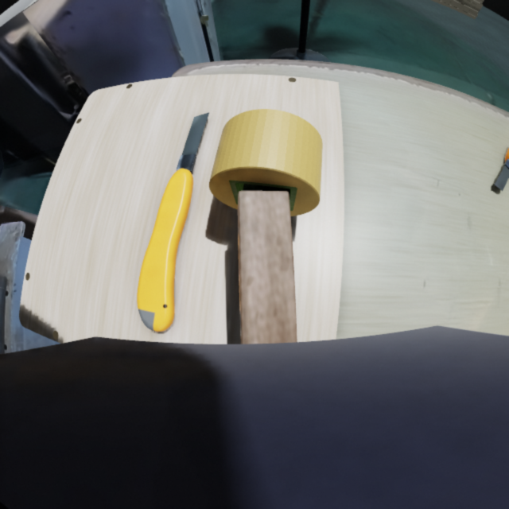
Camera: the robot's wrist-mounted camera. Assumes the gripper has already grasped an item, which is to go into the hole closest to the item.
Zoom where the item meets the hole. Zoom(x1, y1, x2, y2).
zoom(110, 110, 380, 380)
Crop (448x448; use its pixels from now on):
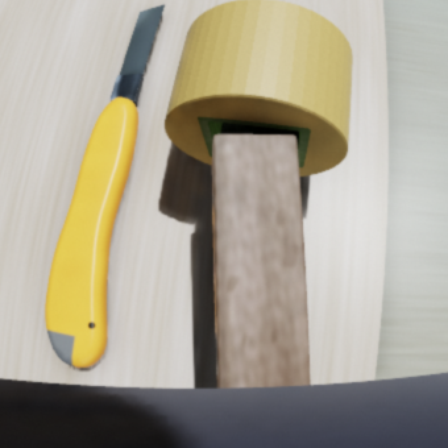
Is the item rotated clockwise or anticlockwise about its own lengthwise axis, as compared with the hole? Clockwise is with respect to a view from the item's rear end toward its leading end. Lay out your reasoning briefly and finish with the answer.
Across its leading end, its midline runs from (212, 148) to (290, 148)
Matched to the hole, that would run from (212, 150) to (290, 146)
So it's rolled about 8° clockwise
Answer: clockwise
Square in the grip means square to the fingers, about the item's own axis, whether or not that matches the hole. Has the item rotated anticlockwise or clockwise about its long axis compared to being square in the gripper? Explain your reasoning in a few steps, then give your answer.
Across its leading end, its midline runs from (212, 148) to (290, 148)
Square in the fingers, that would run from (212, 150) to (290, 146)
So it's rolled about 8° clockwise
Answer: clockwise
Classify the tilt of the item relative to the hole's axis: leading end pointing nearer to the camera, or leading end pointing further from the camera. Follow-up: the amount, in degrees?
1 deg nearer
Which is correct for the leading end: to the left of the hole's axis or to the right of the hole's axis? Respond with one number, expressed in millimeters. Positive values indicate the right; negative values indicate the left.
-1.2
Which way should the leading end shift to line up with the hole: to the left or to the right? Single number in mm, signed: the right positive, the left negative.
1.2
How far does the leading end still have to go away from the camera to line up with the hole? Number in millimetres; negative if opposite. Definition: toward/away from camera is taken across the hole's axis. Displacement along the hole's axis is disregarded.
8.1
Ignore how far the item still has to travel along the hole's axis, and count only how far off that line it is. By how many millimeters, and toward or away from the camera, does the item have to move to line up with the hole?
8.1 mm away from the camera.
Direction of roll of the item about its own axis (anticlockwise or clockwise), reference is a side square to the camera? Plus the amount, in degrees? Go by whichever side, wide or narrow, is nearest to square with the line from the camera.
7 deg clockwise
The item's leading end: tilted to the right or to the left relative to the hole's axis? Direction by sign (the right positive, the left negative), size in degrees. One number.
-10
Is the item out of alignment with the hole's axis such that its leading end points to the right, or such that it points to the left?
left
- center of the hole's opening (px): (255, 144)
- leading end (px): (251, 148)
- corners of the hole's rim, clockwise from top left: (207, 121), (301, 131), (295, 164), (216, 155)
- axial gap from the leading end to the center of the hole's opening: 5.7 mm
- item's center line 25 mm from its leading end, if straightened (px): (242, 208)
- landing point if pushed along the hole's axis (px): (253, 135)
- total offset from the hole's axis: 8.2 mm
